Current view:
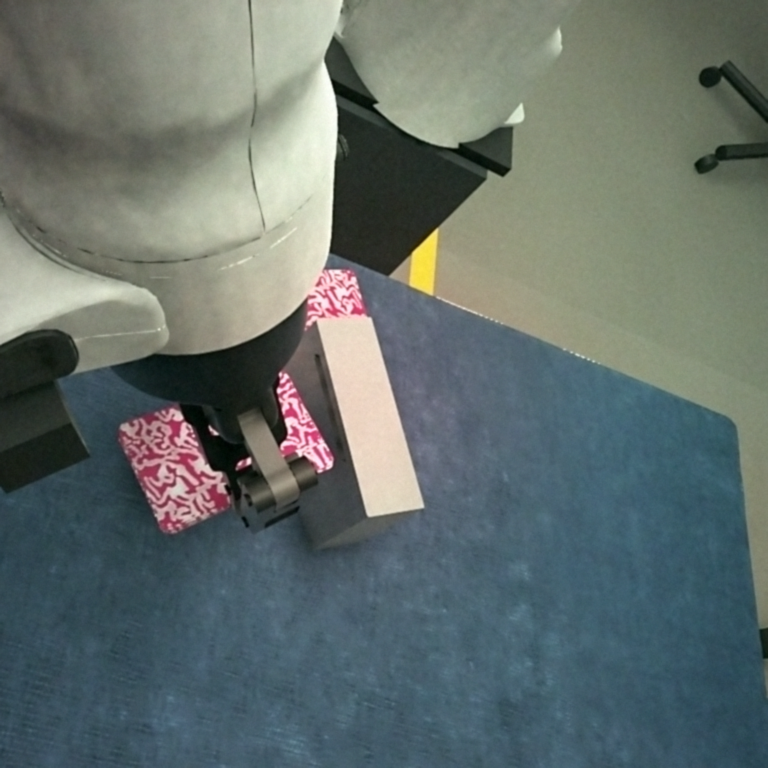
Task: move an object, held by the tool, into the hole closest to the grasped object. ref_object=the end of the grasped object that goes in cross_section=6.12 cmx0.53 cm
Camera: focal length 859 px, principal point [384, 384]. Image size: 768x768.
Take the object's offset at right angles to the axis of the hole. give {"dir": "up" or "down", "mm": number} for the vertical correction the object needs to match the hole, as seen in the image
{"dir": "up", "mm": 3}

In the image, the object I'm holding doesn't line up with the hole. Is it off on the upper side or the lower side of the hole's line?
lower

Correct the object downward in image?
No

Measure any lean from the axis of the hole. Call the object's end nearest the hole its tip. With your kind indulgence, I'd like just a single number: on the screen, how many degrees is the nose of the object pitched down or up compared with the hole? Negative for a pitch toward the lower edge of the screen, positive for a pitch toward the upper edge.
+15.4°

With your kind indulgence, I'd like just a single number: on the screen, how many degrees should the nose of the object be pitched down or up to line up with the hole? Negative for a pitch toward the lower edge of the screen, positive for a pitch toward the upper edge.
-15.4°

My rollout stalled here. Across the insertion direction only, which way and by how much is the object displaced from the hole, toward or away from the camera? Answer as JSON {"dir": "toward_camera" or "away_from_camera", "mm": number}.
{"dir": "toward_camera", "mm": 7}

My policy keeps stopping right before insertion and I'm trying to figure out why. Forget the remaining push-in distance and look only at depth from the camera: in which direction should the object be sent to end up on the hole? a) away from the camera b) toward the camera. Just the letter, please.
a

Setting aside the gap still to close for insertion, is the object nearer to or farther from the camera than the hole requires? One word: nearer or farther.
nearer

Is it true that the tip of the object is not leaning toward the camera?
No

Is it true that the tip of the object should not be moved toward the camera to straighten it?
Yes

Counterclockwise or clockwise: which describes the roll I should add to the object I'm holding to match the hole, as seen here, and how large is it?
Clockwise, 11.0°.

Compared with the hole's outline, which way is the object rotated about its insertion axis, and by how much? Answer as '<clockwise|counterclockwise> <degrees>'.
counterclockwise 11.0

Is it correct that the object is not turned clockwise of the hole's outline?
Yes
